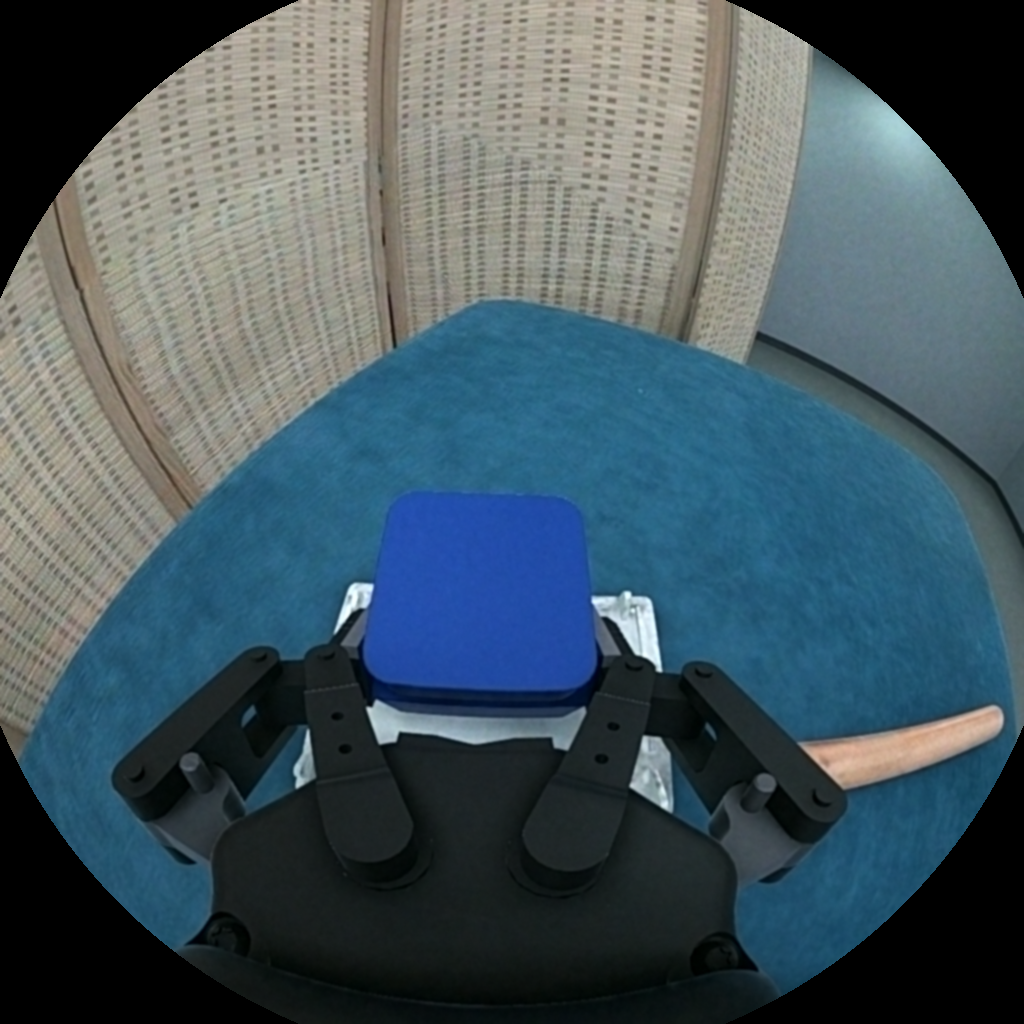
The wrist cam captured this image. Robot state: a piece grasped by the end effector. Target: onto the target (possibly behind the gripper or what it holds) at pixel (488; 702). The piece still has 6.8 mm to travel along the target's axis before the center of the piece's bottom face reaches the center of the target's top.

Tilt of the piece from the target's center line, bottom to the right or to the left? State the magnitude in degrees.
1° left

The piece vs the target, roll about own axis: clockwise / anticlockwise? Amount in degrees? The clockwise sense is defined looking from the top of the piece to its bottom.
2° anticlockwise

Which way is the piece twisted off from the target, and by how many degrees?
Counterclockwise, 2°

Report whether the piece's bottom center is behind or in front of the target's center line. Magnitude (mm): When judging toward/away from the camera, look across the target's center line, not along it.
25 mm behind

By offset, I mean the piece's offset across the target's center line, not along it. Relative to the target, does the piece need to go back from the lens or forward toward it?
Forward toward the lens, 25 mm.

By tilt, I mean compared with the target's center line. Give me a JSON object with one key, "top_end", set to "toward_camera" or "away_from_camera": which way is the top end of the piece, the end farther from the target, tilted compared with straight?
{"top_end": "toward_camera"}

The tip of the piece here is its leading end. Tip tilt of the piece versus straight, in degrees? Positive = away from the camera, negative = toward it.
+5°
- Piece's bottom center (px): (483, 639)
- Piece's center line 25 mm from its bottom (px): (482, 619)
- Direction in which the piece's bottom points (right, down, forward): [-0.06, 0.58, 0.81]
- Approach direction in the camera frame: [-0.04, 0.65, 0.75]
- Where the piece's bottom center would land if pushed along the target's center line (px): (483, 645)
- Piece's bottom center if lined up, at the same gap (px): (488, 698)
